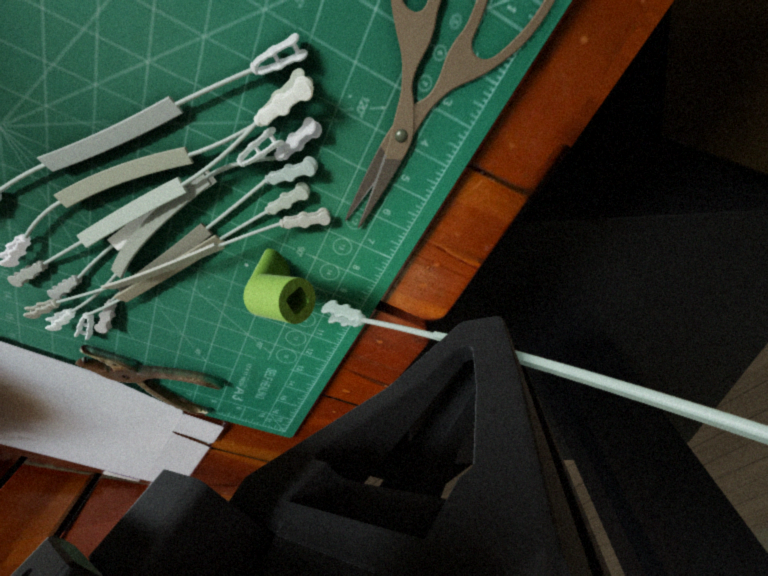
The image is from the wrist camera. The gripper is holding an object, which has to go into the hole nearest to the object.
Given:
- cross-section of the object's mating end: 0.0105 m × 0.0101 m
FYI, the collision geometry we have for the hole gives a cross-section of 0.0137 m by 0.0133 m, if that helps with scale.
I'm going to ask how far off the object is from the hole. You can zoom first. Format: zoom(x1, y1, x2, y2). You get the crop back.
zoom(250, 230, 380, 360)
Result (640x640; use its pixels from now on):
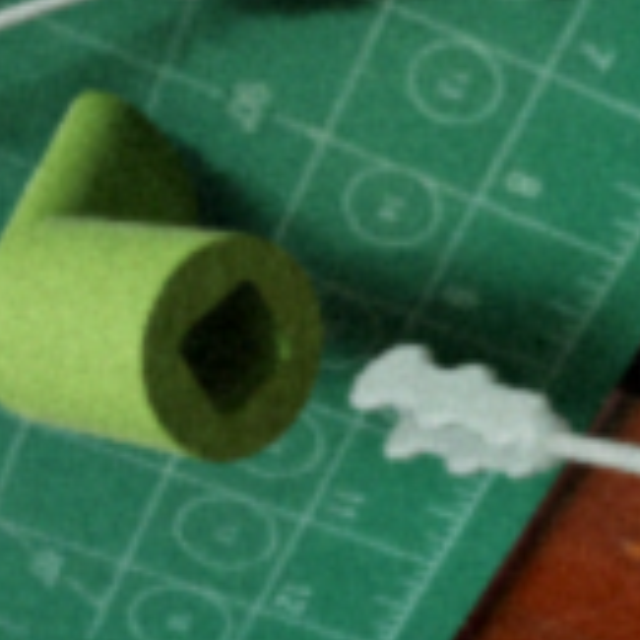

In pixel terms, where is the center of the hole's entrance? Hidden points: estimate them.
(236, 349)

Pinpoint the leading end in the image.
(387, 396)

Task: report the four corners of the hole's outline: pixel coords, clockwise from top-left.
(173, 343), (249, 273), (295, 354), (224, 425)

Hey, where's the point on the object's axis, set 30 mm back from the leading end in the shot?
(544, 448)

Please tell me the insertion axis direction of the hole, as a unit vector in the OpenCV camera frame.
[-0.79, -0.09, 0.61]

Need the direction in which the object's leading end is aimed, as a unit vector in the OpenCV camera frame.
[-0.65, -0.13, 0.75]

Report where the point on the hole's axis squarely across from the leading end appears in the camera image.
(391, 374)

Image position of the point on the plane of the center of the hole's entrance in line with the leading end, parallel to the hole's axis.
(233, 369)

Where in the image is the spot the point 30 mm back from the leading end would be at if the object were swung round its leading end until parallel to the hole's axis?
(588, 432)

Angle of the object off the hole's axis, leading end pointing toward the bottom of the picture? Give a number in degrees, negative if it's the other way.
-4

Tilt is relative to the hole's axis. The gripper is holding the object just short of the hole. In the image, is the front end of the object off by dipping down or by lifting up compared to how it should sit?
up

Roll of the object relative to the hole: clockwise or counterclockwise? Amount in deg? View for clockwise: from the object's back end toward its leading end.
Counterclockwise, 1°

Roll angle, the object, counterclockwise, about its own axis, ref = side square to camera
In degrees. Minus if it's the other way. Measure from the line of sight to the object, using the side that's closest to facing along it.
-34

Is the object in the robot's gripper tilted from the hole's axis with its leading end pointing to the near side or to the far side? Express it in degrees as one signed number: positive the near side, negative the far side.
-11

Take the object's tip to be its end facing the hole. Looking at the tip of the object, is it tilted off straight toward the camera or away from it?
Away
